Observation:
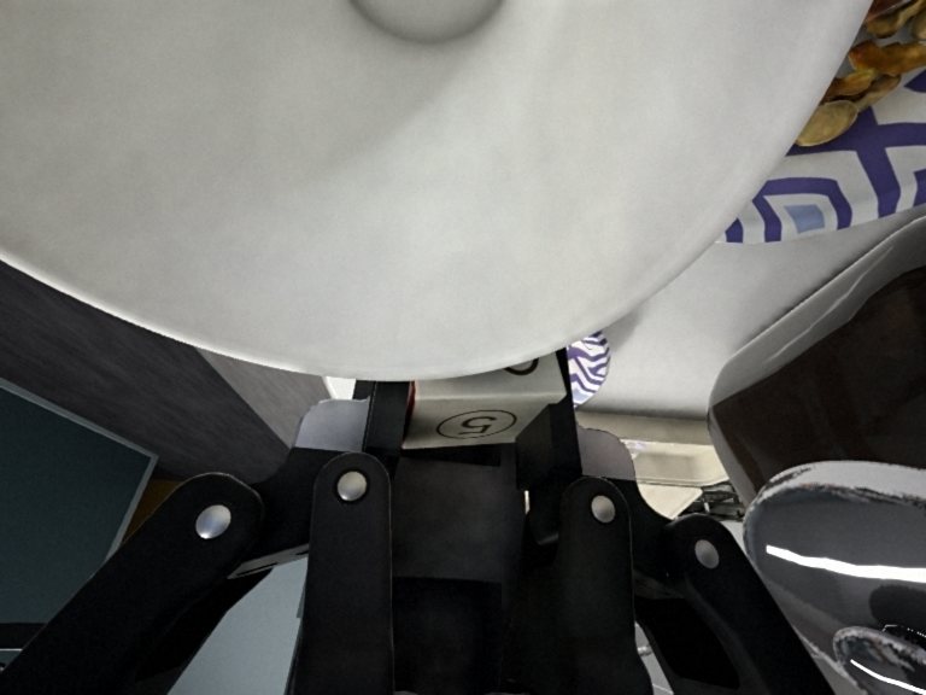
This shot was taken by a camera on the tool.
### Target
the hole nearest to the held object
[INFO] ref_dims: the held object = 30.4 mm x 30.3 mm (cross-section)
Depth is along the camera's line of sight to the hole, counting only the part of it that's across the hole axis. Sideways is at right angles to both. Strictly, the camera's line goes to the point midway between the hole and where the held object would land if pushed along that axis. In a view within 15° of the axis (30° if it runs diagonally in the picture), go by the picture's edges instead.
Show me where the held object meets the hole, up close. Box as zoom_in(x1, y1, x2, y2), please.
zoom_in(290, 280, 530, 520)
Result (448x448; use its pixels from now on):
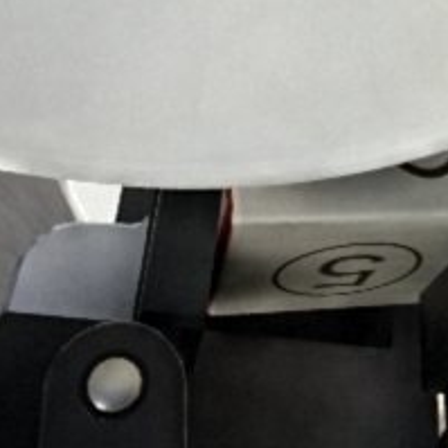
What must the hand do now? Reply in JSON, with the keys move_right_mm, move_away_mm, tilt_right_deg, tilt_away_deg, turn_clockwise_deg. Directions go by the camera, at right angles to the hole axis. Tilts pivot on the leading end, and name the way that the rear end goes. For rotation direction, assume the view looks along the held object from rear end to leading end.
{"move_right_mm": 0.3, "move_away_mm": -0.1, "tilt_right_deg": 0, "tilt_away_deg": 0, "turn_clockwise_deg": 10}
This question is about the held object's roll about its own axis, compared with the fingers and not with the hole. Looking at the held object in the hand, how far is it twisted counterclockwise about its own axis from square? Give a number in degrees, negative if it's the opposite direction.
10
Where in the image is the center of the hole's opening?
x=295, y=238
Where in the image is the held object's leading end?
x=307, y=208
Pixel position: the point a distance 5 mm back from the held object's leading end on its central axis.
x=314, y=193
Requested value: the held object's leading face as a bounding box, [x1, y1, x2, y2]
[197, 118, 425, 317]
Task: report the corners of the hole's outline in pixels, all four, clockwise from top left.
x=207, y=137, x=391, y=164, x=393, y=349, x=179, y=327
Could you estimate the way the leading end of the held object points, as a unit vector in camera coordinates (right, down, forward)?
[-0.21, 0.51, 0.83]
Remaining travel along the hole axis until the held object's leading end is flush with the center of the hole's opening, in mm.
11 mm
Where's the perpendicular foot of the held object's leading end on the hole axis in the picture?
x=309, y=209
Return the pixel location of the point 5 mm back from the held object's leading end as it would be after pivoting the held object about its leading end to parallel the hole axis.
x=314, y=193
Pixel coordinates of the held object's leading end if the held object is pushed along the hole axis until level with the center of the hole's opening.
x=294, y=236
